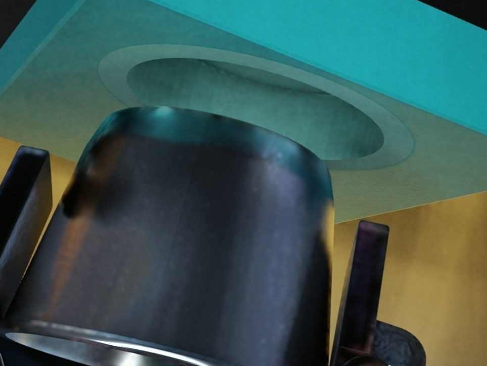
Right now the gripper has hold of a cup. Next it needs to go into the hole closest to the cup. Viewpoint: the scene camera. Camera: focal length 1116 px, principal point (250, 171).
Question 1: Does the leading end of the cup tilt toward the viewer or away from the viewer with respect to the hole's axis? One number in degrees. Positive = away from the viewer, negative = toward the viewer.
0.9
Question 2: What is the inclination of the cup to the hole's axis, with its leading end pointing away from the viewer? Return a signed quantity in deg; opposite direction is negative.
0.9
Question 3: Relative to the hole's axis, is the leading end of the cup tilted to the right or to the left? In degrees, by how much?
1.2° left
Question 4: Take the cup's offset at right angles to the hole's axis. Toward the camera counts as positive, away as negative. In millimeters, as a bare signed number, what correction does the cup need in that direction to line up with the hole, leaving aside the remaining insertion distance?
-7.1
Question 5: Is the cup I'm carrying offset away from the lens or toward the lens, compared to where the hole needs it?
It's offset toward the lens.
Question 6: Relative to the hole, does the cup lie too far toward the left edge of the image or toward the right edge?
It lies too far toward the left edge.
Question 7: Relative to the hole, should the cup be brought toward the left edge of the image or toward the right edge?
It should be brought toward the right edge.
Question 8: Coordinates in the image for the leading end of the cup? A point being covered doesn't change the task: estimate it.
(217, 147)
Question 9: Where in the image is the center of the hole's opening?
(254, 113)
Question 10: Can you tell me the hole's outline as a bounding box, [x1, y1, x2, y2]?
[127, 57, 384, 159]
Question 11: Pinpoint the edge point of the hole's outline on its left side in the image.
(126, 79)
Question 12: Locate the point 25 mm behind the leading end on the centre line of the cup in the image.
(193, 245)
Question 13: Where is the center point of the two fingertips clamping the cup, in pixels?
(211, 182)
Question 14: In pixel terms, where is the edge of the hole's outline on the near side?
(267, 71)
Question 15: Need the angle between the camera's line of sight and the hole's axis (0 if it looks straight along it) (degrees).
72.9
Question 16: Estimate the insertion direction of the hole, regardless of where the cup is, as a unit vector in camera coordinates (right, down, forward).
[0.24, -0.94, 0.25]
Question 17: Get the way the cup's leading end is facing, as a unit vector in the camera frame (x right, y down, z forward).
[0.22, -0.94, 0.26]
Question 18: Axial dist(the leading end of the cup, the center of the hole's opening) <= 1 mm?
no
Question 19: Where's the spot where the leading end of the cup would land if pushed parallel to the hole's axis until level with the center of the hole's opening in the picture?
(230, 98)
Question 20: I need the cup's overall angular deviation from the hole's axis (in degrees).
1.5
